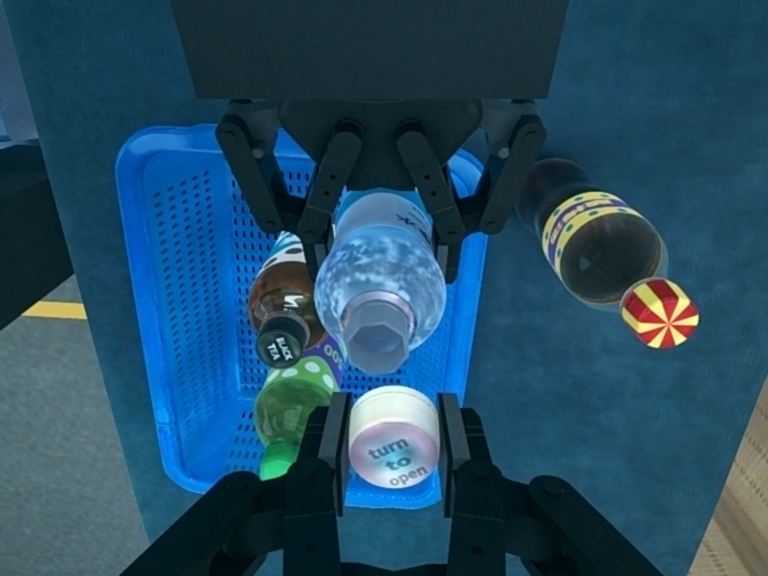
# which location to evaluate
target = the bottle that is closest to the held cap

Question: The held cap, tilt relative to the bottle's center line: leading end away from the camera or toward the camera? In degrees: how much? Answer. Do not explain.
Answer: 0°

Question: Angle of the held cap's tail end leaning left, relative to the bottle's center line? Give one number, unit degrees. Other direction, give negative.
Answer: 0

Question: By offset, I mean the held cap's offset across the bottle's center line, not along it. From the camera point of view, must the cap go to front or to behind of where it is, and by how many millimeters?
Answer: To front, 11.0 mm

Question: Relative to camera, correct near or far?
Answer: Near
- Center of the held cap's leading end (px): (394, 421)
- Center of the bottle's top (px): (376, 349)
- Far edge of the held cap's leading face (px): (392, 455)
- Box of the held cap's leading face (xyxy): [349, 385, 438, 455]
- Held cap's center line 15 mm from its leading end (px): (394, 452)
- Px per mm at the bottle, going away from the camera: 2.2
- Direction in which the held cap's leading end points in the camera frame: [0.02, -0.44, 0.90]
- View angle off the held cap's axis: 40°
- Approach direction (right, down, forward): [0.02, -0.44, 0.90]
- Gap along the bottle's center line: 28.8 mm
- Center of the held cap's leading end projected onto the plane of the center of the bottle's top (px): (394, 373)
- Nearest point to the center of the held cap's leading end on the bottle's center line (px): (374, 395)
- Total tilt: 0°
